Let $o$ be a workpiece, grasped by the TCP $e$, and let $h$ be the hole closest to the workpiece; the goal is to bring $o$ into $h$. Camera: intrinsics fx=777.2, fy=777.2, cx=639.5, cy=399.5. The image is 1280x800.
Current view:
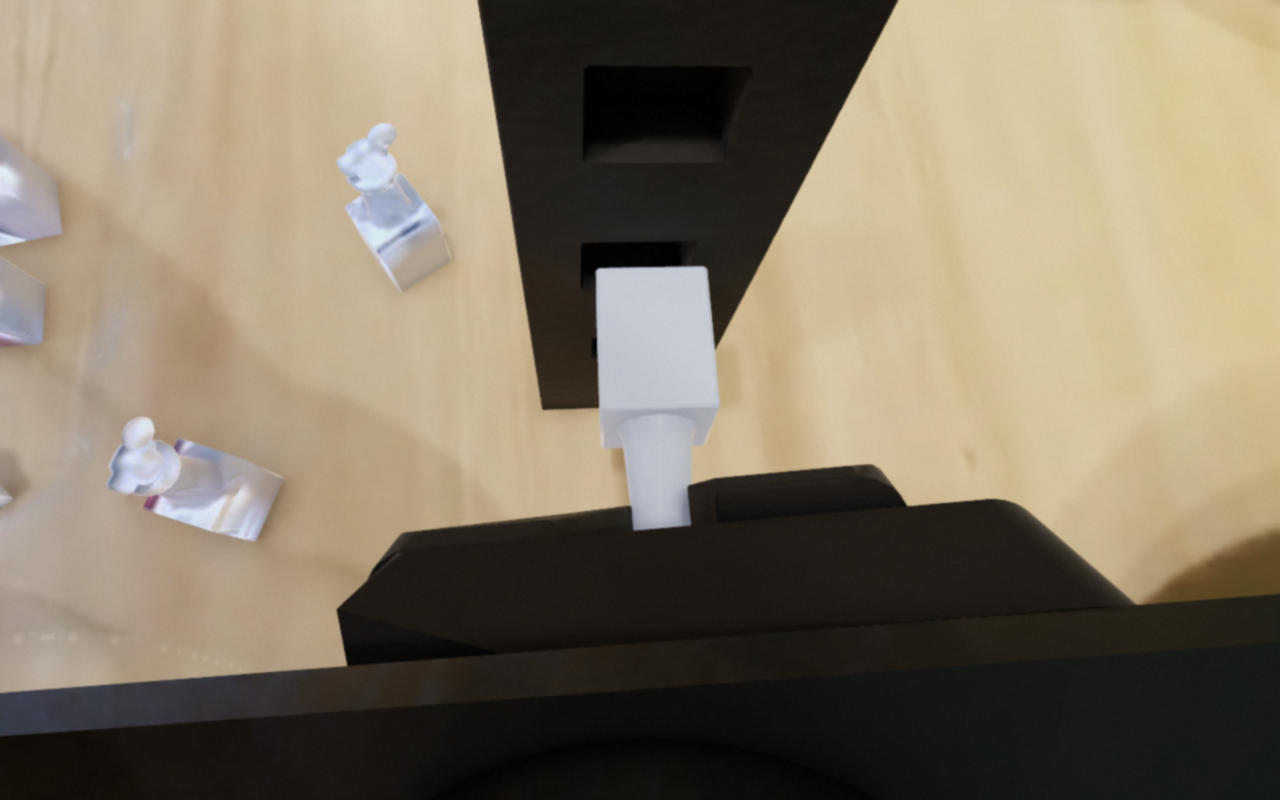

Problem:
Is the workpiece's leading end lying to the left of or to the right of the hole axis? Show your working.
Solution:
Leading end at (648, 294), hole at (635, 267)
Gap along the axis ≈ 6.1 mm
Pushed straight in, it lands at (647, 269)
Its miss has a component of 11.4 px to the right
Scale that way ≈ 4.36 px/mm
Offset = 11.4 / 4.36 = 2.6 mm
So: Right
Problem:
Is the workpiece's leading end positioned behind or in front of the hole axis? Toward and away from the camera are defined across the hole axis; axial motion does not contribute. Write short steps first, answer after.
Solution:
Leading end at (648, 294), hole at (635, 267)
Gap along the axis ≈ 6.1 mm
Pushed straight in, it lands at (647, 269)
Its miss has a component of 3.2 px away from the viewer
Scale that way ≈ 1.87 px/mm
Offset = 3.2 / 1.87 = 1.7 mm
So: Behind
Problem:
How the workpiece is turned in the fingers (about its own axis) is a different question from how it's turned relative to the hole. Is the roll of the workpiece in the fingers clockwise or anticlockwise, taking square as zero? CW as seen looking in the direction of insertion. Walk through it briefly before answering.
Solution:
Across its leading end, its midline runs from (596, 295) to (700, 293)
Square in the fingers, that would run from (596, 298) to (701, 289)
So it's rolled about 8° clockwise
So: Clockwise
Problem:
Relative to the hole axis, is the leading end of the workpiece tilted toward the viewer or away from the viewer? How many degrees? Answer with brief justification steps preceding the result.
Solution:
If it were straight, the workpiece would be seen about 67° from end-on
It's seen about 59° from end-on
Its back end leans 67 - 59 = 8° toward the viewer, so its leading end points away from the viewer
So: Away, 8°
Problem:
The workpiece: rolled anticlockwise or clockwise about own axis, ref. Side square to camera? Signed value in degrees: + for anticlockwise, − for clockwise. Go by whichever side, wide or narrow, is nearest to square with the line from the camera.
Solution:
-5
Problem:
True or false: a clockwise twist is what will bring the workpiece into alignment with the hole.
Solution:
True
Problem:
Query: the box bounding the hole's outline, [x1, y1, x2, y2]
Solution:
[580, 241, 697, 290]
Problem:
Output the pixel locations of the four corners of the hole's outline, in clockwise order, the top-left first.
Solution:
(581, 242), (697, 241), (682, 288), (580, 290)
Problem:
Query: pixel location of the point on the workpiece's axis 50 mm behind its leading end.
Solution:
(661, 507)
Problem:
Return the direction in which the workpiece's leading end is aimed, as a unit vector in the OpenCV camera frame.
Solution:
[-0.05, -0.92, 0.39]
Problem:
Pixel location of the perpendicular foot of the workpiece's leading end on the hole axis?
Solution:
(637, 291)
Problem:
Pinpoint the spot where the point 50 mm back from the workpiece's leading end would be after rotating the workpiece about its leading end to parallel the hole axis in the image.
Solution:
(662, 513)
